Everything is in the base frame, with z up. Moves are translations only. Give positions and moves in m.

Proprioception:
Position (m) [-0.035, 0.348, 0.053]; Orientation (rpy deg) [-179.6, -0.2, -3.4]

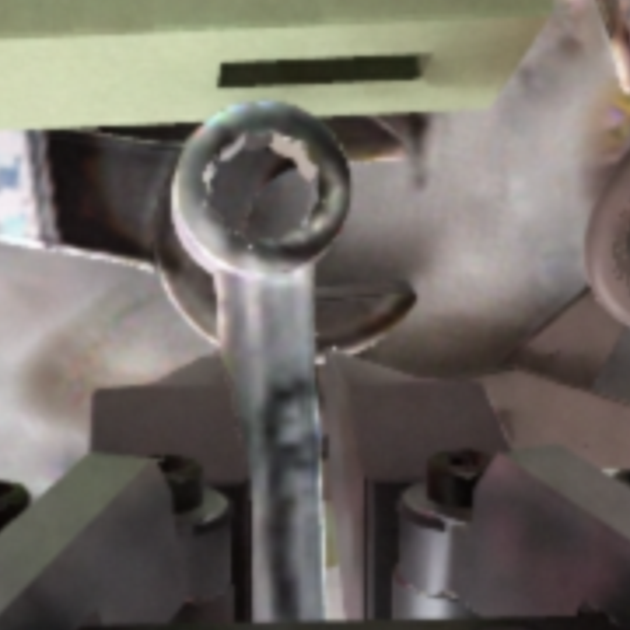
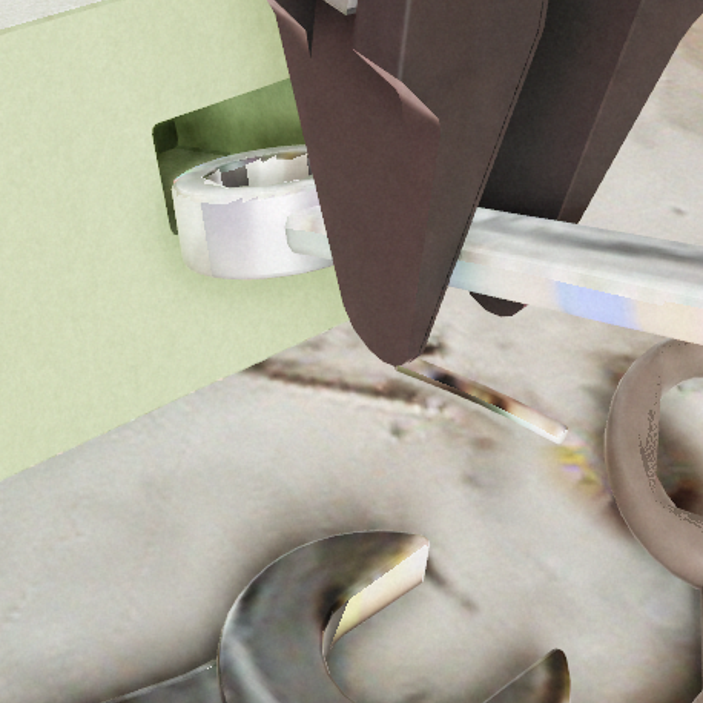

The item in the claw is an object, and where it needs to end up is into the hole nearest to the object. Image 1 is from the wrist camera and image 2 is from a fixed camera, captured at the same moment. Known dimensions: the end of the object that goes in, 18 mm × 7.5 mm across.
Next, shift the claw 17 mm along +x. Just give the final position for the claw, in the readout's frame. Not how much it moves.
[-0.018, 0.348, 0.053]
